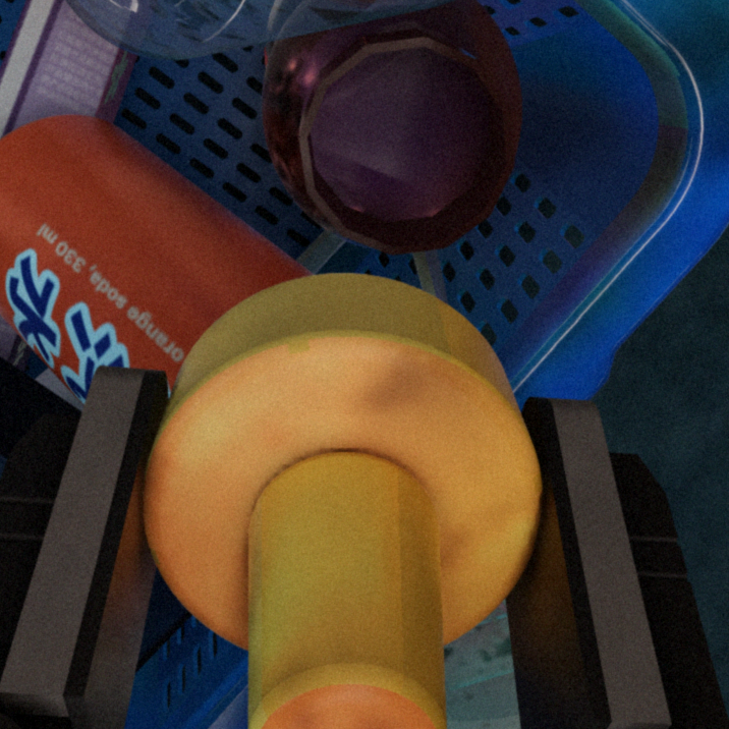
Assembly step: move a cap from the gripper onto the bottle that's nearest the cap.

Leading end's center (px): (342, 429)
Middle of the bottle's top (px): (408, 151)
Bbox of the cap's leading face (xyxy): [170, 269, 510, 566]
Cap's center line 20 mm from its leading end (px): (344, 528)
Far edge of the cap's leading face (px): (370, 564)
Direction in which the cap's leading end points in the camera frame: [-0.03, -0.42, 0.91]
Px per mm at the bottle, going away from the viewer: 6.2
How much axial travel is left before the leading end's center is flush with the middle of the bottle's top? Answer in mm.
Can't tell exactly from nearly end-on: roughly 44 to 60 mm. A look from the side would settle it.
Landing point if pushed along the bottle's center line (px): (337, 285)
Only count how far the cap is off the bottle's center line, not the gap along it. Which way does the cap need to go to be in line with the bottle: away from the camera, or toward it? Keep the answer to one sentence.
It needs to go toward the camera.
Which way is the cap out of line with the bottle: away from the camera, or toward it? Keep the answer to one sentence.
It is out of line away from the camera.
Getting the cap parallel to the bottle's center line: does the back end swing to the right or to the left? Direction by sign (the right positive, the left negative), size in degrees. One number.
1
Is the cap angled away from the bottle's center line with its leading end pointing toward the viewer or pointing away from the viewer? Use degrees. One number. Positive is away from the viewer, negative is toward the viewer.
-1
